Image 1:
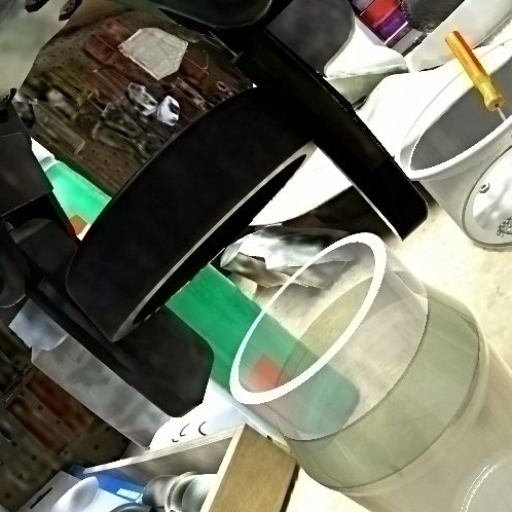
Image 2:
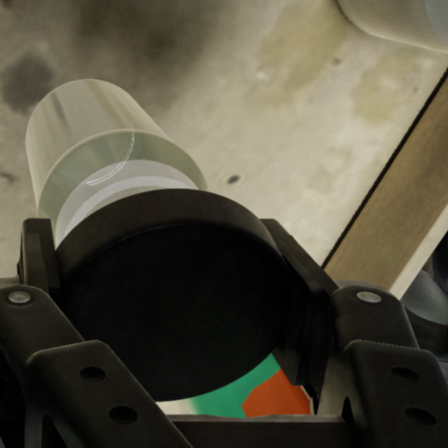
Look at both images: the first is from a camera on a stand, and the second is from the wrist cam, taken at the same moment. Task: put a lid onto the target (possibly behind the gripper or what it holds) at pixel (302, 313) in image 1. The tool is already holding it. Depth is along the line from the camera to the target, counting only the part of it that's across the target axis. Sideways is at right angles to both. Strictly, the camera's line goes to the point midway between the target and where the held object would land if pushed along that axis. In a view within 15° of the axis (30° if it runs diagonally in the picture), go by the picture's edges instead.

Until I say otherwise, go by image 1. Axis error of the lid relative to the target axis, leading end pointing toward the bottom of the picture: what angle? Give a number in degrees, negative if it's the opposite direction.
+5

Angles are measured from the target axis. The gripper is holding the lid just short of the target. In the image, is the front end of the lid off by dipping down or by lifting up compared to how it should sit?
down

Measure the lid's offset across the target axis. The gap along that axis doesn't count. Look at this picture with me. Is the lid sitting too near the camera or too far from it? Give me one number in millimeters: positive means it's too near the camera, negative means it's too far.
+2.9 mm

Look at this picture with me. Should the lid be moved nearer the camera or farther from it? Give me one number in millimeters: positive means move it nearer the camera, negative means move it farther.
-2.9 mm

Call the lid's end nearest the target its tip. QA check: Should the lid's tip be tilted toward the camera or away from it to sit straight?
The tip should be tilted 12° away from the camera.

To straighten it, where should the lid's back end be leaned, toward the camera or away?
It should be leaned toward the camera.
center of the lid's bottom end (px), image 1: x=221, y=241
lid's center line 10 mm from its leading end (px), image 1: x=180, y=200
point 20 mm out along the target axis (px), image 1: x=222, y=243
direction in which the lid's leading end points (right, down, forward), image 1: [0.69, 0.72, -0.08]
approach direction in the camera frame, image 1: [0.75, 0.65, 0.13]
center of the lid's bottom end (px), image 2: x=159, y=284
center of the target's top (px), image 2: x=142, y=253
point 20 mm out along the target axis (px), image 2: x=162, y=293
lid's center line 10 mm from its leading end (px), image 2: x=169, y=317
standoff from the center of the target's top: 20.9 mm
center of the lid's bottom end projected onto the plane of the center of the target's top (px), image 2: x=139, y=243
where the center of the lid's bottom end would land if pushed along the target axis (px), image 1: x=307, y=317

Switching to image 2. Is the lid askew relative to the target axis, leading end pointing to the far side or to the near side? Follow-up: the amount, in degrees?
near side, 11 deg

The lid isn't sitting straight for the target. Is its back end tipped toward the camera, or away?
Away
